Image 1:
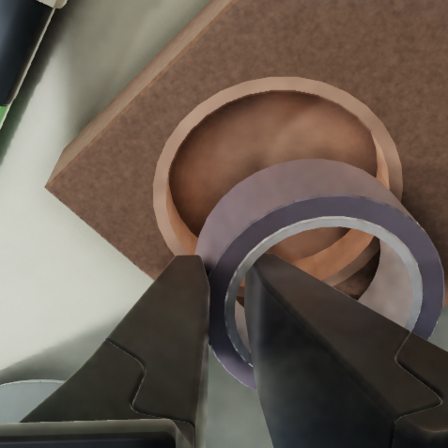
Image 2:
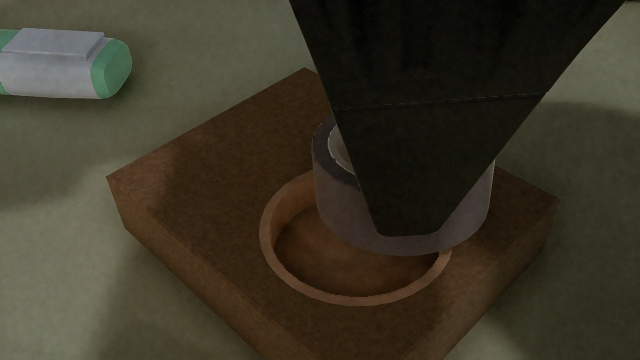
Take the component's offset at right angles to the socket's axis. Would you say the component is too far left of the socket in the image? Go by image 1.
No

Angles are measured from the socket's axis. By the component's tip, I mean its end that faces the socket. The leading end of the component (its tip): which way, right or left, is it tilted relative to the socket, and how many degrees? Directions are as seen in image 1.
Left, 5.8°

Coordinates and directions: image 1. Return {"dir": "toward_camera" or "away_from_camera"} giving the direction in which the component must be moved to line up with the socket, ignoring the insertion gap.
{"dir": "toward_camera"}

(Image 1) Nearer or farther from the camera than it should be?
farther

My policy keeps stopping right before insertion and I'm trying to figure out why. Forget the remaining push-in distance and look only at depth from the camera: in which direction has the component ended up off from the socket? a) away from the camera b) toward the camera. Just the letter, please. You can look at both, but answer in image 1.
a
